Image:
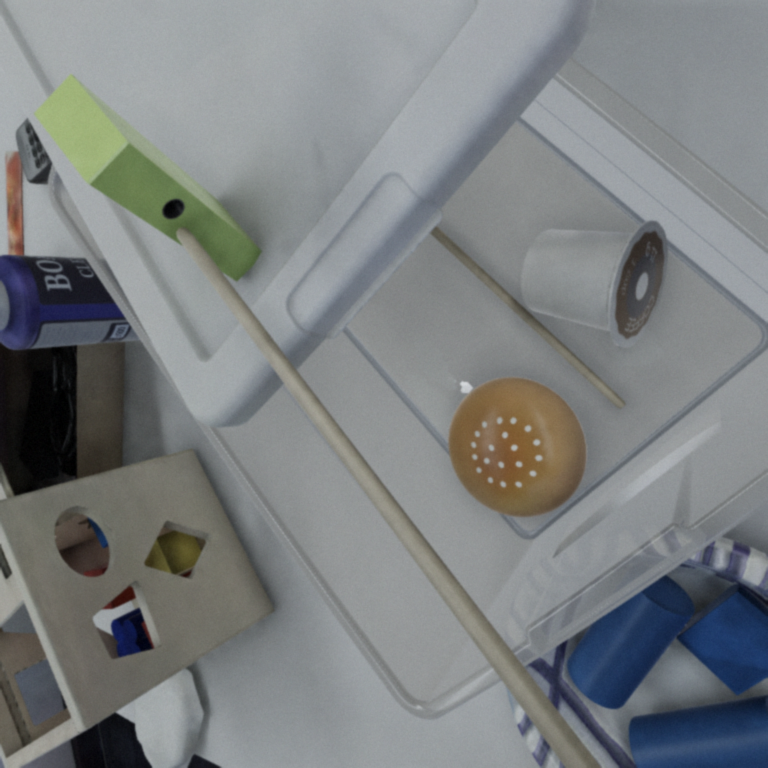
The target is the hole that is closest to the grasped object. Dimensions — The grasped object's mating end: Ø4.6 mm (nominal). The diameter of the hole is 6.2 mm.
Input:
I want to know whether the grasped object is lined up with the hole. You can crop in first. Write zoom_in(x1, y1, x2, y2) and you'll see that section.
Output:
zoom_in(130, 170, 240, 280)
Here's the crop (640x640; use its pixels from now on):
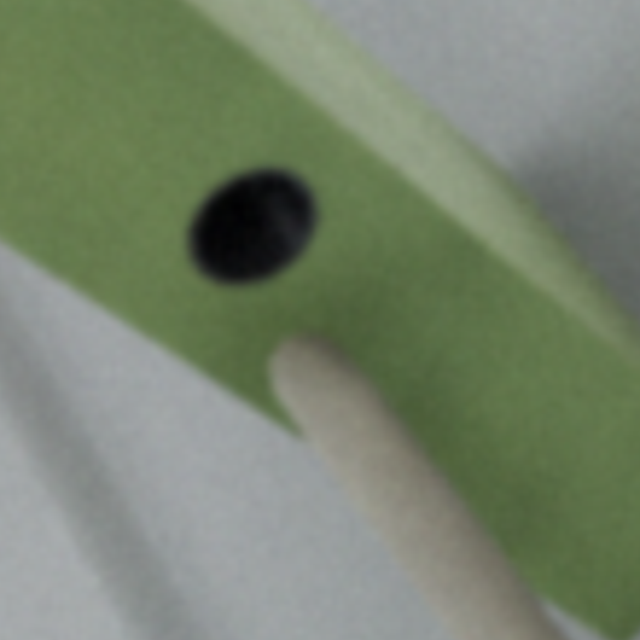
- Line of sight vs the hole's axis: 46°
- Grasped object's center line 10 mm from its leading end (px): [389, 477]
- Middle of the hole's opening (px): [253, 227]
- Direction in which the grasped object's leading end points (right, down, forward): [-0.59, -0.72, 0.36]
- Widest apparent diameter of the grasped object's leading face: 81 px
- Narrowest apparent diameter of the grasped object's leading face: 60 px
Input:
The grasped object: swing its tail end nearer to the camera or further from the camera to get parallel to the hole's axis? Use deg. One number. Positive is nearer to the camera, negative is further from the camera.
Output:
-2
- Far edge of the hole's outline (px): [282, 263]
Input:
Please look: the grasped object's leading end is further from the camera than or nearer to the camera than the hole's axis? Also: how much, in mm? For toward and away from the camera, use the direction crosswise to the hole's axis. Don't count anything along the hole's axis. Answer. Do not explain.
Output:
Further, 7.5 mm
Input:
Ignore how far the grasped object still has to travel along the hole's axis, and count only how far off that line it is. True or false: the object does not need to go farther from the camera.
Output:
True
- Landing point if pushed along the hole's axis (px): [284, 339]
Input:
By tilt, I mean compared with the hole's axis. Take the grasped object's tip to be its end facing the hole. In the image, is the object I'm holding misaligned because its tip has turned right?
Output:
Yes
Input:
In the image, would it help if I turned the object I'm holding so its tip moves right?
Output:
No
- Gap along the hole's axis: 1.5 mm
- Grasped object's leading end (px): [299, 357]
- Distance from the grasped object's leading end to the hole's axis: 7.9 mm
